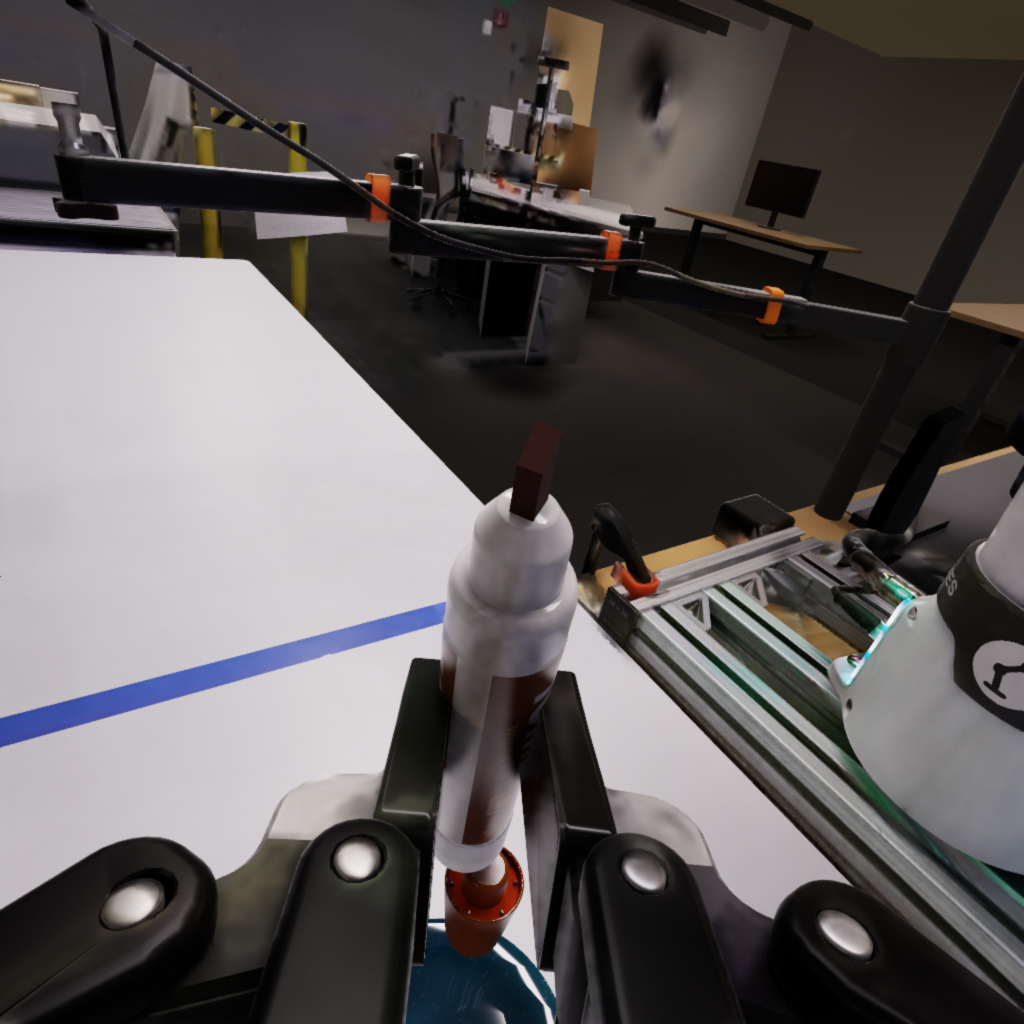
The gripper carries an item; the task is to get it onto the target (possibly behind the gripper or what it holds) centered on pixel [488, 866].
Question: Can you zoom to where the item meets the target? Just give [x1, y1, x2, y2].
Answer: [300, 720, 590, 1010]
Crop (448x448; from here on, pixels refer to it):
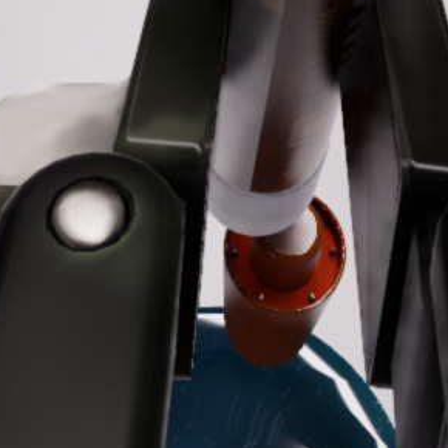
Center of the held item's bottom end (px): [257, 169]
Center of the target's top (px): [290, 226]
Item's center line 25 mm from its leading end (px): [270, 101]
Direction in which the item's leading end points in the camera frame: [-0.12, 0.71, 0.69]
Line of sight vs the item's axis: 19 deg
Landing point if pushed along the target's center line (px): [251, 197]
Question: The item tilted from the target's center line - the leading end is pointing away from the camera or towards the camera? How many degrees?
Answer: 12 deg away
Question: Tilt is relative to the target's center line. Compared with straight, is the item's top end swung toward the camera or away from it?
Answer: The top end is swung toward the camera.
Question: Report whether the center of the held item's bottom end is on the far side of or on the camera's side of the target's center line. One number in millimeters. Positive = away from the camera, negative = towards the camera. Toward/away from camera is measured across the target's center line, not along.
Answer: 2.9
